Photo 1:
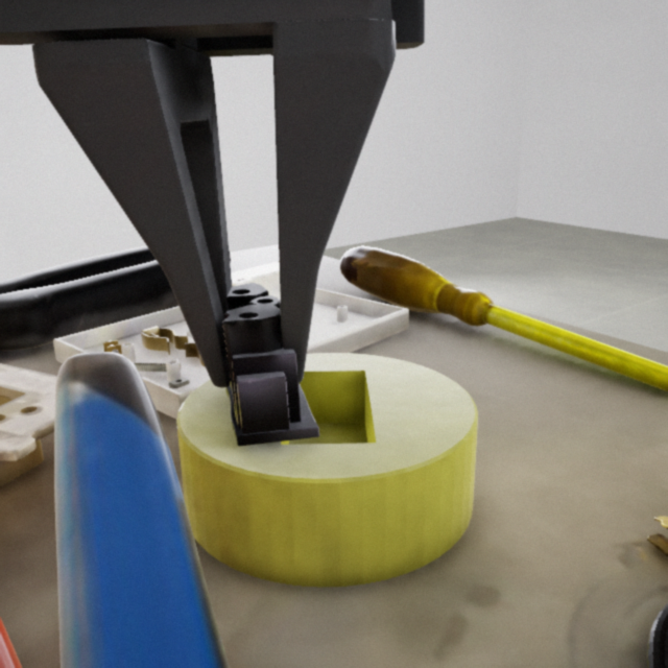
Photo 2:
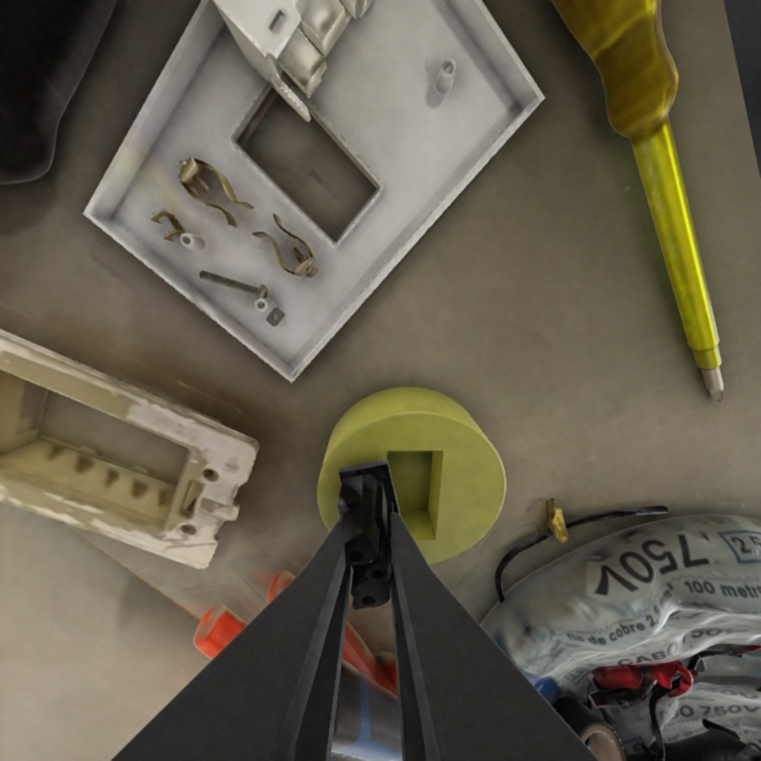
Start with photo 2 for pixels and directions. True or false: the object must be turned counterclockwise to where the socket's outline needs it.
False

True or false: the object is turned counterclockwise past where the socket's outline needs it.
True

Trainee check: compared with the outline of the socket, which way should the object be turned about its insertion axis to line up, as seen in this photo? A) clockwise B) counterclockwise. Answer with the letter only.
A

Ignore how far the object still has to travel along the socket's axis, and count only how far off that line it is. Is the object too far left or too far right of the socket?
left

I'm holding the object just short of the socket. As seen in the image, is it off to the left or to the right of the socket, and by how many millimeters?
To the left, 15.1 mm

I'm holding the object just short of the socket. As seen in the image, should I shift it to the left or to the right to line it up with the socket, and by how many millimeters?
To the right, 15.1 mm

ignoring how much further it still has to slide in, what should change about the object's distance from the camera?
make it closer

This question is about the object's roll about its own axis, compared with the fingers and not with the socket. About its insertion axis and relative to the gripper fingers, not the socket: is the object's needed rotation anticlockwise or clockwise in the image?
clockwise

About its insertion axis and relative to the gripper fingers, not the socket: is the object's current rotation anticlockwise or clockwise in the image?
anticlockwise
